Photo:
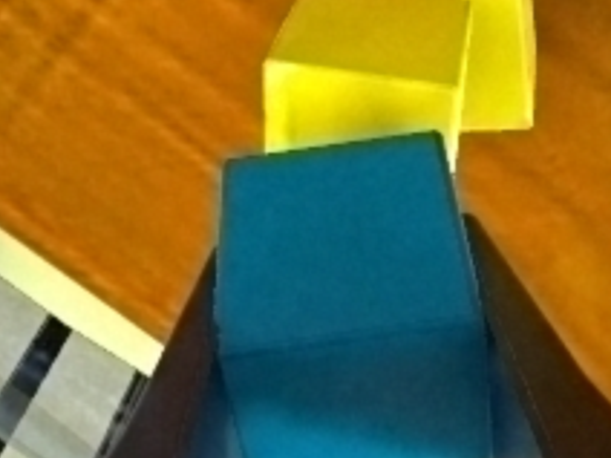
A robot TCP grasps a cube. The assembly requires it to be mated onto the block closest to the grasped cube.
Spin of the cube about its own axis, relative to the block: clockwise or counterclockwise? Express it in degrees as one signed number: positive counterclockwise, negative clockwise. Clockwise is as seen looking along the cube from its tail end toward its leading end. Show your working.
Across its leading end, its midline runs from (240, 234) to (448, 205)
Matched to the block, that would run from (239, 224) to (448, 216)
So it's rolled about 8° counterclockwise
Final answer: 8
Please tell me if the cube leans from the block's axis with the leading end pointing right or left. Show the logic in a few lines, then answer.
Leading end at (344, 220)
20 mm back along its center line: (356, 347)
If it were straight, that would be at (314, 329)
The difference has a component of 46.3 px right
At about 8.45 px/mm, that's 46.3 / 8.45 = 5.5 mm
Its tail end leans asin(5.5 / 20) = 16° that way, so its leading end points left
Final answer: Left
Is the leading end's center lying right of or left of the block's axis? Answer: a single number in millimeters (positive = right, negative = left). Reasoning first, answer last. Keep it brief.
Leading end at (344, 220), block at (356, 161)
Gap along the axis ≈ 13.8 mm
Pushed straight on, it lands at (361, 160)
Its miss has a component of 4.4 px right
Scale that way ≈ 6.71 px/mm
Offset = 4.4 / 6.71 = 0.7 mm
Final answer: 0.7
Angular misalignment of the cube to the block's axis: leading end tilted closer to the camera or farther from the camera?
Closer
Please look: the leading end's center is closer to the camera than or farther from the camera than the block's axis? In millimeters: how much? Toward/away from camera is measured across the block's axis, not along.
0.4 mm closer
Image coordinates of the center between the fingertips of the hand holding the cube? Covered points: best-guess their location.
(339, 243)
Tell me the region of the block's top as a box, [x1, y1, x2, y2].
[261, 60, 461, 256]
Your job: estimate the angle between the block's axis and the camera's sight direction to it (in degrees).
37
